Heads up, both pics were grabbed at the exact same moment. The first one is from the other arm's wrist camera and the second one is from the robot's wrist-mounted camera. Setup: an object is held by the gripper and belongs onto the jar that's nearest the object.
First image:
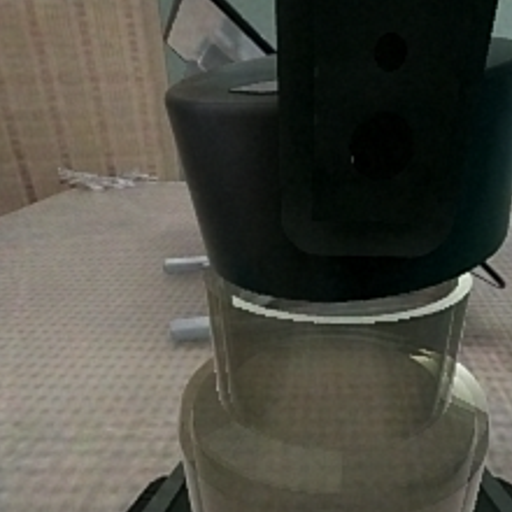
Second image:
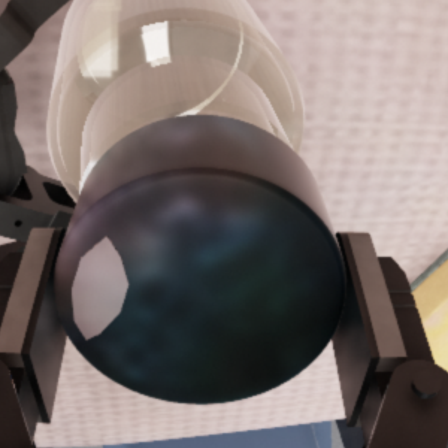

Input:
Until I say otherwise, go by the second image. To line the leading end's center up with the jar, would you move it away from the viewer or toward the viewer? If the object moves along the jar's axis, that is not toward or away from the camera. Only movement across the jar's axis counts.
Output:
toward
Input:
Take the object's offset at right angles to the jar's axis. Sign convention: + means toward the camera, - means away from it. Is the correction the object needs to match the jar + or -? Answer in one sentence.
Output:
The correction is +.
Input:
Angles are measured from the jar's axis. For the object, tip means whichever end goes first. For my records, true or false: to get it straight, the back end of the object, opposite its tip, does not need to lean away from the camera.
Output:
False
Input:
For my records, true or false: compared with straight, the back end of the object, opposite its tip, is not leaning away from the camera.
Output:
True
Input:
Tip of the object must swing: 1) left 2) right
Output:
1
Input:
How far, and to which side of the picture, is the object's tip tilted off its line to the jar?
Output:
7° to the right
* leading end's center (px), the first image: (353, 228)
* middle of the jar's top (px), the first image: (337, 269)
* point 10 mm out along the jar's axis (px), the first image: (338, 220)
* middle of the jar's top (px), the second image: (192, 202)
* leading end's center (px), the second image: (200, 232)
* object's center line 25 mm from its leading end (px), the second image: (200, 296)
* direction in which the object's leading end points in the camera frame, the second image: [0.01, -0.56, 0.83]
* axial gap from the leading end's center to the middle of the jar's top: 8.3 mm
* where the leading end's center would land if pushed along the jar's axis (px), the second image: (196, 211)
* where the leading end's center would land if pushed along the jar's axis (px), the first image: (351, 268)
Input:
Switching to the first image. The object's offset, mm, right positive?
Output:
3.0 mm
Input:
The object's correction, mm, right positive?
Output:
-3.0 mm
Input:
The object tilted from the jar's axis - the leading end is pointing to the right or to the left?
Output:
right
